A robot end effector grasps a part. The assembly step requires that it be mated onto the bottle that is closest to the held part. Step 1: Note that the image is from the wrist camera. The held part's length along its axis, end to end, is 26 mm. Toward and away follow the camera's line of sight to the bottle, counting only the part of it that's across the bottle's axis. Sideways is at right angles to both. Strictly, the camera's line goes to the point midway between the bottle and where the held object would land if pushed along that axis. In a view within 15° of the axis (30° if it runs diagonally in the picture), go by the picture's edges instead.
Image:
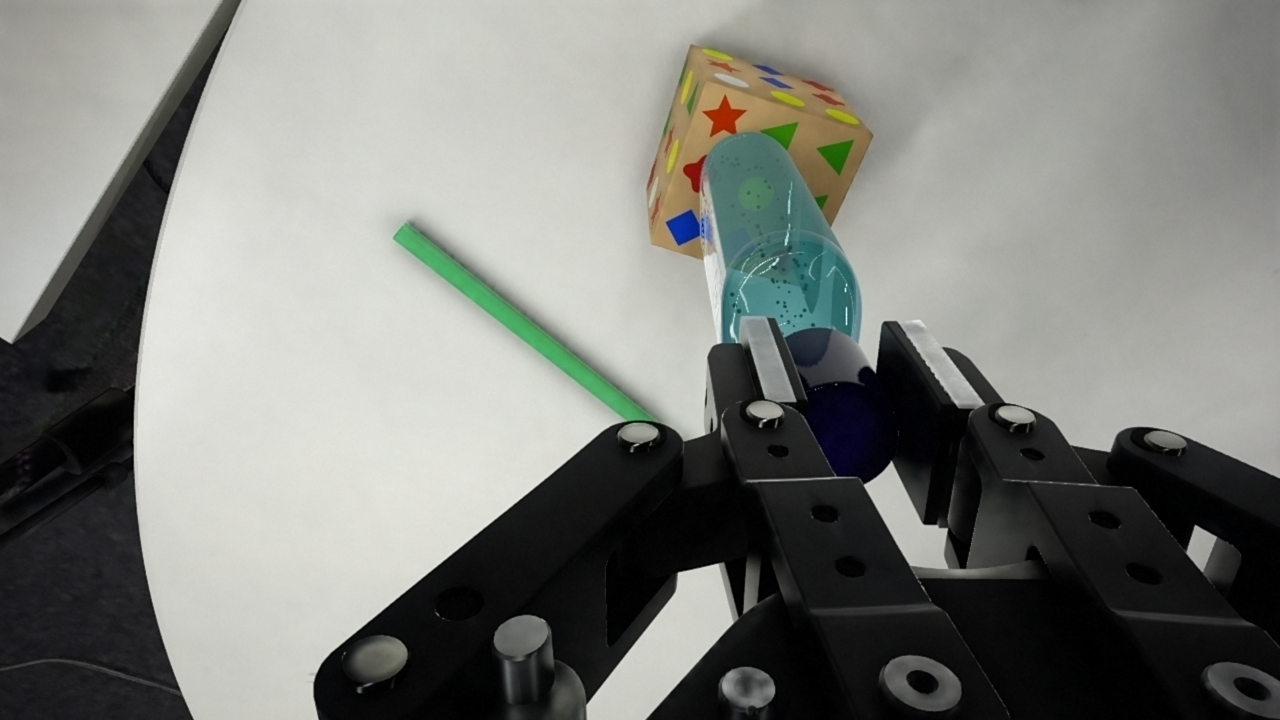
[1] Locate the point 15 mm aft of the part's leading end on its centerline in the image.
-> [826, 410]
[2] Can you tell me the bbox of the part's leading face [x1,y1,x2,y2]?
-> [760, 326, 868, 423]
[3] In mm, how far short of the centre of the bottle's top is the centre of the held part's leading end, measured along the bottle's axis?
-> 9 mm
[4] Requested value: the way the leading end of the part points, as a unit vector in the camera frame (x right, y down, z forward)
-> [0.04, -0.42, 0.91]
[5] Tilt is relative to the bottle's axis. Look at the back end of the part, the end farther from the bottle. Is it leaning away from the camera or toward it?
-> Toward it
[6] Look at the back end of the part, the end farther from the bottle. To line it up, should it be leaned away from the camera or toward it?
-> Away
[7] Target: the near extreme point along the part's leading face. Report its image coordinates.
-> [799, 329]
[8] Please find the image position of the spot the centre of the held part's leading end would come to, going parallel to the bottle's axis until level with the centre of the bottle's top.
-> [806, 353]
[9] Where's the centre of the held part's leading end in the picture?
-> [814, 376]
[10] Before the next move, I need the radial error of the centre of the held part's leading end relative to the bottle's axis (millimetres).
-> 2
